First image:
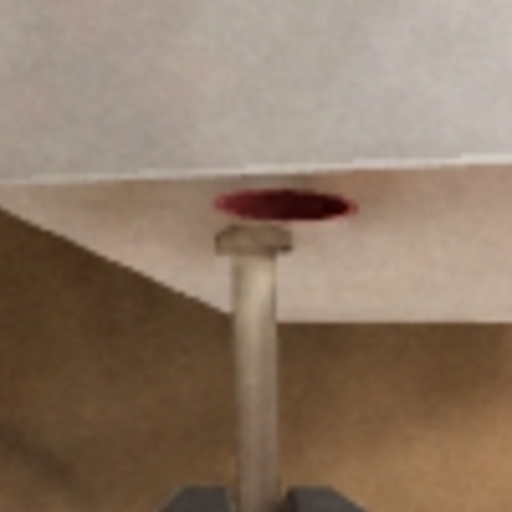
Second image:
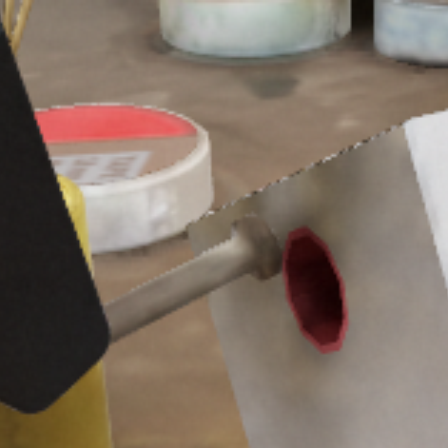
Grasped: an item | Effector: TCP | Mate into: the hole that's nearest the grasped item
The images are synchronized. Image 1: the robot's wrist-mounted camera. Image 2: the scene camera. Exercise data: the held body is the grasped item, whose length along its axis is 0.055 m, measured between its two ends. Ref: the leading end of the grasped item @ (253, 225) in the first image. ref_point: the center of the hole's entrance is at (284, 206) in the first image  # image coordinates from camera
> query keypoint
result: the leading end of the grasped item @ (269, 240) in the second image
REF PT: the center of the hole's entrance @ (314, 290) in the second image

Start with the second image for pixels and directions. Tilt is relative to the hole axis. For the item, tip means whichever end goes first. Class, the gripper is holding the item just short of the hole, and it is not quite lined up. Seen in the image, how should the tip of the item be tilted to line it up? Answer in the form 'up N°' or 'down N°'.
down 11.1°
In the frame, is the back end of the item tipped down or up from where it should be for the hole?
down
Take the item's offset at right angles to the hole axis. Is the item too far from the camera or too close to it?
Too far from the camera, by 1 mm.
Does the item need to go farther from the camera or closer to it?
Closer to the camera, by 1 mm.
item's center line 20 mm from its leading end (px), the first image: (256, 462)
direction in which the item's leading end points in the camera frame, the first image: [-0.01, -1.00, 0.00]
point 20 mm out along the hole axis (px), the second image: (137, 340)
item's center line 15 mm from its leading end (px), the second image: (146, 304)
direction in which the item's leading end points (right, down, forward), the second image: [0.79, -0.48, 0.39]
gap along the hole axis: 3 mm
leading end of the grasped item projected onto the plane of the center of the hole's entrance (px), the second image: (294, 234)
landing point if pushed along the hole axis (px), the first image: (255, 190)
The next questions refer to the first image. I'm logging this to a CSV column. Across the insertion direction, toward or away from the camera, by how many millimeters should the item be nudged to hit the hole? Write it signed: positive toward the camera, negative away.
-6
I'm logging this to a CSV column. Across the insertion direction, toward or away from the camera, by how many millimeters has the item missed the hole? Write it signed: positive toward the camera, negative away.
6
